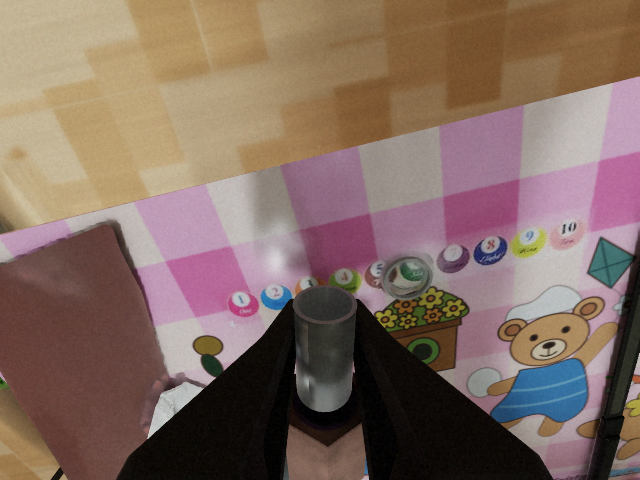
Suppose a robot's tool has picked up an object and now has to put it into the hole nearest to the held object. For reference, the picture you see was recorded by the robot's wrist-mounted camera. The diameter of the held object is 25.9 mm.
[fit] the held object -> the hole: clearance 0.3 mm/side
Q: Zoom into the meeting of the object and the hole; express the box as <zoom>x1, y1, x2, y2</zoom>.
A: <zoom>200, 250, 400, 450</zoom>
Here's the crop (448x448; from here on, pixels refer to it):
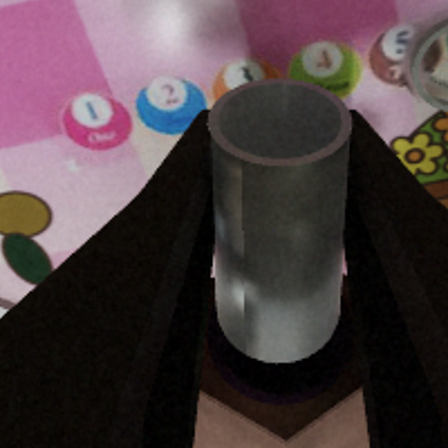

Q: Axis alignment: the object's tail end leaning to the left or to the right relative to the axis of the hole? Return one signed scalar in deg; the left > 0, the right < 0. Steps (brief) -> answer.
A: Leading end at (278, 302)
30 mm back along its center line: (279, 191)
If it were straight, that would be at (276, 192)
The difference has a component of 2.2 px to the right
At about 5.21 px/mm, that's 2.2 / 5.21 = 0.4 mm
Its tail end leans asin(0.4 / 30) = 1° that way, so its leading end points to the left
Final answer: -1

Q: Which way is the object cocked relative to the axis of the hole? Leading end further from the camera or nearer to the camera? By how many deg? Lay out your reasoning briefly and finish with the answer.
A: If it were straight, the object would be seen about 38° from end-on
It's seen about 38° from end-on
Its tail end leans 38 - 38 = 0°
Final answer: 0°

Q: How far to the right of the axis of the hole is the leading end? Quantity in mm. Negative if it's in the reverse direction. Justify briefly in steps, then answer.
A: Leading end at (278, 302), hole at (280, 327)
Gap along the axis ≈ 3.4 mm
Pushed straight in, it lands at (278, 313)
Its miss has a component of 2.0 px to the left
Scale that way ≈ 4.72 px/mm
Offset = 2.0 / 4.72 = 0.4 mm
Final answer: -0.4

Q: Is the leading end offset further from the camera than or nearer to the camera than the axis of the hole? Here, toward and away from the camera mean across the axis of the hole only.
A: further
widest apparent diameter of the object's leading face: 123 px
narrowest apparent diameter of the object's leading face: 110 px
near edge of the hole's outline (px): (281, 394)
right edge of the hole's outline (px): (344, 326)
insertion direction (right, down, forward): [0.01, 0.92, 0.39]
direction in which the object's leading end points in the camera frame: [0.00, 0.92, 0.38]
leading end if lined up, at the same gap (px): (280, 315)
